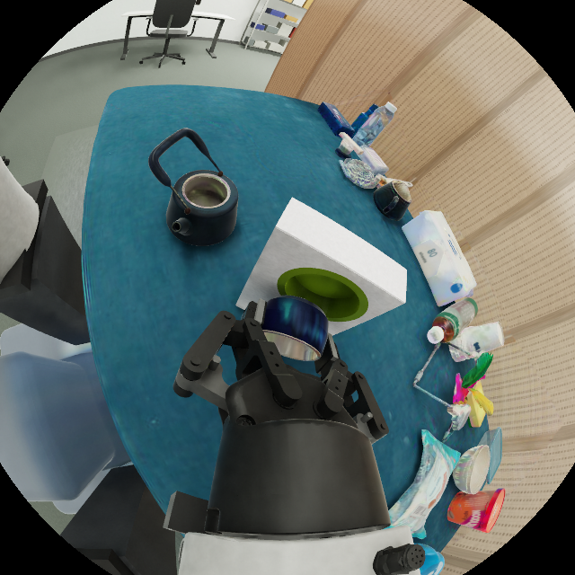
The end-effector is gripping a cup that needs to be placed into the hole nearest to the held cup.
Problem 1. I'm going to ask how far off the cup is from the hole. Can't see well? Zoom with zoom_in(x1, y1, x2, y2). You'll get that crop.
zoom_in(230, 200, 410, 380)
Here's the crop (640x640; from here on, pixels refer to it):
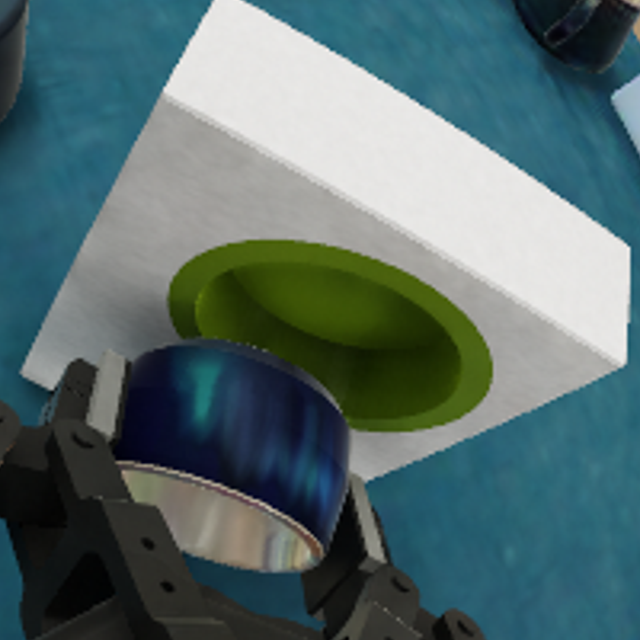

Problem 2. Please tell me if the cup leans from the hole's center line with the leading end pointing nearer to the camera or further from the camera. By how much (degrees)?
0 degrees

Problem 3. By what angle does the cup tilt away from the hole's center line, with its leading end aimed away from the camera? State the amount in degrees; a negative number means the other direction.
0

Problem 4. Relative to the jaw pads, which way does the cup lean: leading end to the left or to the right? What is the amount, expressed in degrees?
0 degrees

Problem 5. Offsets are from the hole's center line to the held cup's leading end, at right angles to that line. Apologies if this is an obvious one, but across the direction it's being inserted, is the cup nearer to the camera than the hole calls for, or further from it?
further

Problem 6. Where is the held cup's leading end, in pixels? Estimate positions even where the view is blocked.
[244, 391]

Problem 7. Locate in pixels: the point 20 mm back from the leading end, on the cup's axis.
[219, 461]

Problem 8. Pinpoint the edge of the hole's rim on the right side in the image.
[454, 392]

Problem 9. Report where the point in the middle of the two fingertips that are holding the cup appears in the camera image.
[218, 446]

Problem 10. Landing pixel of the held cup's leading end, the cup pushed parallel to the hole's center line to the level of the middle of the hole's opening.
[253, 368]
